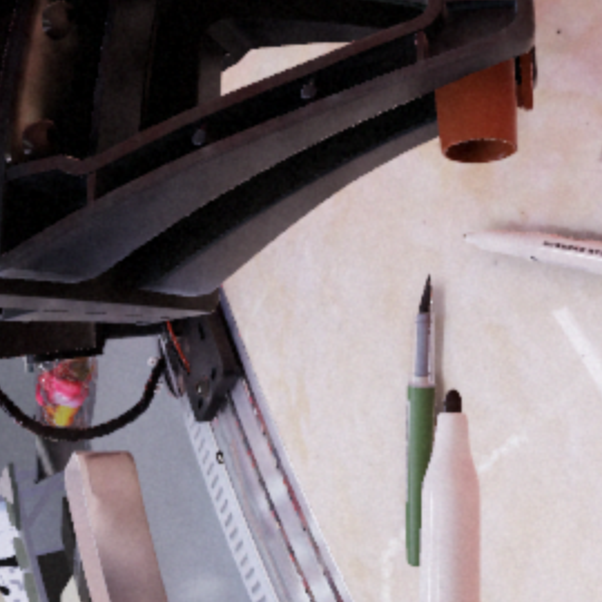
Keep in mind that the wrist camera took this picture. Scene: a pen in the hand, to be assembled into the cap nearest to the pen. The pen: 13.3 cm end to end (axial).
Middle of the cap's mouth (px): (479, 151)
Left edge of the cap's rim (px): (445, 153)
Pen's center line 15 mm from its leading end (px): (451, 497)
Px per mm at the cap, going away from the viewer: 2.4
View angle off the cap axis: 70°
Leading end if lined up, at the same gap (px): (495, 386)
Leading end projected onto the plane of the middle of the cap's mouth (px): (438, 158)
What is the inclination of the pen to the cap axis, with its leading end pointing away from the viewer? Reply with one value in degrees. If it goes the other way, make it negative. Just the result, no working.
8
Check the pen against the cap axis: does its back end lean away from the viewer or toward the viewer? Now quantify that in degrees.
8° toward
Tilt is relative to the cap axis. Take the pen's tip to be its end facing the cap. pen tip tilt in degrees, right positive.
5
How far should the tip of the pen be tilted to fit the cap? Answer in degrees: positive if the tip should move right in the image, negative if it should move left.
-5°
